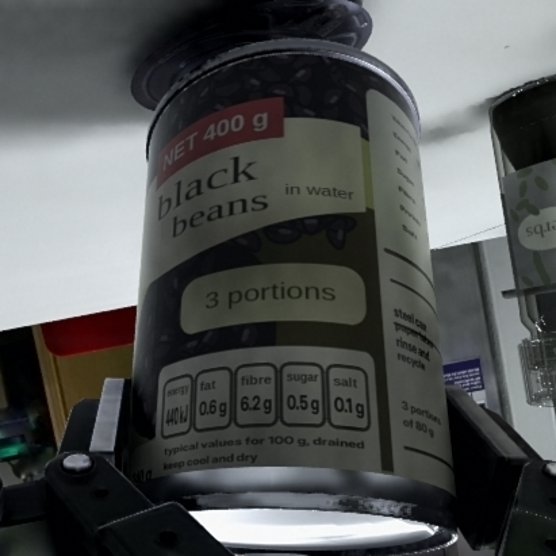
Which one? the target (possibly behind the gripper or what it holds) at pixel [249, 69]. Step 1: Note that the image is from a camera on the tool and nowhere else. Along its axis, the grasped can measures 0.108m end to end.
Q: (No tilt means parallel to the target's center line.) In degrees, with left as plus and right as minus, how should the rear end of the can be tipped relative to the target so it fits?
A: -8°
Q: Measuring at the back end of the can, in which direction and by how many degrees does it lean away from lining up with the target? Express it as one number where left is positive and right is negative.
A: +8°
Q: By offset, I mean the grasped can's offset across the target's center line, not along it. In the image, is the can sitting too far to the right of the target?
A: Yes
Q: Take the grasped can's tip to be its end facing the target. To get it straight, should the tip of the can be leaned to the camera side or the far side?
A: Lean it 27° to the camera side.
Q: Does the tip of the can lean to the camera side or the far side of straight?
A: It leans to the far side, by 27°.
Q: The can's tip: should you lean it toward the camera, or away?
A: toward
